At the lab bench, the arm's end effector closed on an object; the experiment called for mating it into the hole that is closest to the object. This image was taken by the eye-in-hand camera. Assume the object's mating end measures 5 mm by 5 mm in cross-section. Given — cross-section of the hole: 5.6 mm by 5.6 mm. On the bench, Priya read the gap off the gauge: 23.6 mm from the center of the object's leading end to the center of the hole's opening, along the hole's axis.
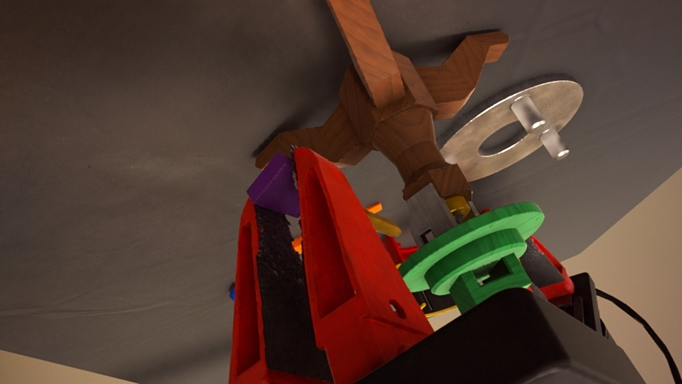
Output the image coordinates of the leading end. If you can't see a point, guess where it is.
(397, 230)

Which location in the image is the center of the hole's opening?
(427, 237)

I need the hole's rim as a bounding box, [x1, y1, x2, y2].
[419, 228, 435, 246]

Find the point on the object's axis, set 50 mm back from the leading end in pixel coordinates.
(317, 198)

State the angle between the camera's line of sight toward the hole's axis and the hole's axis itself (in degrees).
32°

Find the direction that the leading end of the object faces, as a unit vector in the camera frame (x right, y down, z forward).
[0.60, 0.27, 0.75]

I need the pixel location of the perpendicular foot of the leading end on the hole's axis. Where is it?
(396, 237)

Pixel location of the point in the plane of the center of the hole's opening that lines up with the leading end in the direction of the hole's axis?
(428, 231)

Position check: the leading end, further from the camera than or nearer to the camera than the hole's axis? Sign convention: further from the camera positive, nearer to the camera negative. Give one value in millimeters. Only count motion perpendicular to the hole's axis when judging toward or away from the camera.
-0.5

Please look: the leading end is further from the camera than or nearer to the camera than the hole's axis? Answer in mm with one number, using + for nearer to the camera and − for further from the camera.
0.5

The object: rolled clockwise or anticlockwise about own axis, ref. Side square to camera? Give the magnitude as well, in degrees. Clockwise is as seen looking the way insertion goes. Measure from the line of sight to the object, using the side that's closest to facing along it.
clockwise, 24°

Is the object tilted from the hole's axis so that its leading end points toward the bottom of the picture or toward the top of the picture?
down

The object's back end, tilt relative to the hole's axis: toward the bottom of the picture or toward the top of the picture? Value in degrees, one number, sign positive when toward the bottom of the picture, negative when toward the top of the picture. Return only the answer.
-11

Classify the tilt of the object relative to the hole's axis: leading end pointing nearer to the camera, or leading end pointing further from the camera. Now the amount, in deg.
further, 3°

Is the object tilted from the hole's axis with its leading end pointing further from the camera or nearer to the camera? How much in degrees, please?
further, 3°

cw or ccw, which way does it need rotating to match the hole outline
cw

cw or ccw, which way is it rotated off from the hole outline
ccw
